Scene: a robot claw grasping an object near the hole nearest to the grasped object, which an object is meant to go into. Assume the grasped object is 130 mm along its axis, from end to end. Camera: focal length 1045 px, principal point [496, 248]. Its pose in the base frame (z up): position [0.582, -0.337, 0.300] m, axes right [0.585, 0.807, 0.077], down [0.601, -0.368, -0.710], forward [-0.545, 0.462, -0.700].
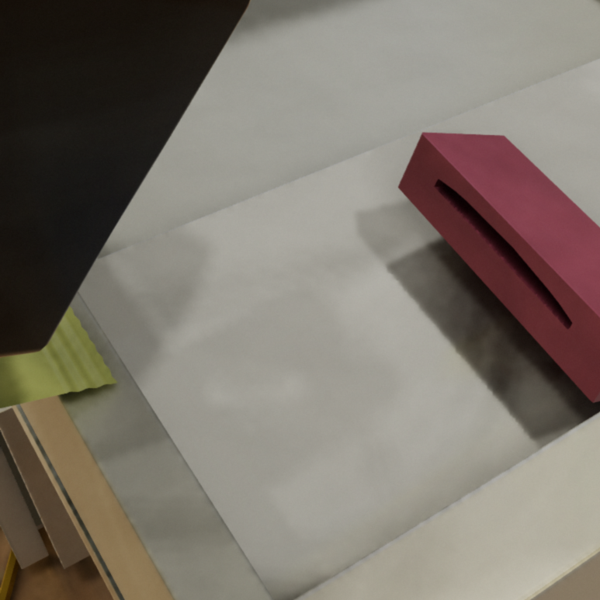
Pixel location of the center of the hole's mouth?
[501, 246]
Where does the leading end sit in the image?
[51, 276]
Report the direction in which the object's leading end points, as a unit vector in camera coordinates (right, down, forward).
[0.67, -0.07, 0.74]
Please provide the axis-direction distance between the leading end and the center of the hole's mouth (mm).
118.8 mm
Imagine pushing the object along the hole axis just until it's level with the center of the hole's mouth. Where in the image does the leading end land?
[501, 246]
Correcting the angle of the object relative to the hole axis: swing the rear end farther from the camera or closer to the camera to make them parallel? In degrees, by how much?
Farther, 2.7°
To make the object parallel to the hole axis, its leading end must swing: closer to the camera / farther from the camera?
Closer
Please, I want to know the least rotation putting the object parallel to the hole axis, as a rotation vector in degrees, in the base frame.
[1, -1, -3]
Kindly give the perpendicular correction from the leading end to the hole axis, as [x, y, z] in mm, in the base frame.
[0.0, -0.1, -0.1]
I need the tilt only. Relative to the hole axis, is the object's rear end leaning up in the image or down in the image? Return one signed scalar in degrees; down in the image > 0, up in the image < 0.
1.4
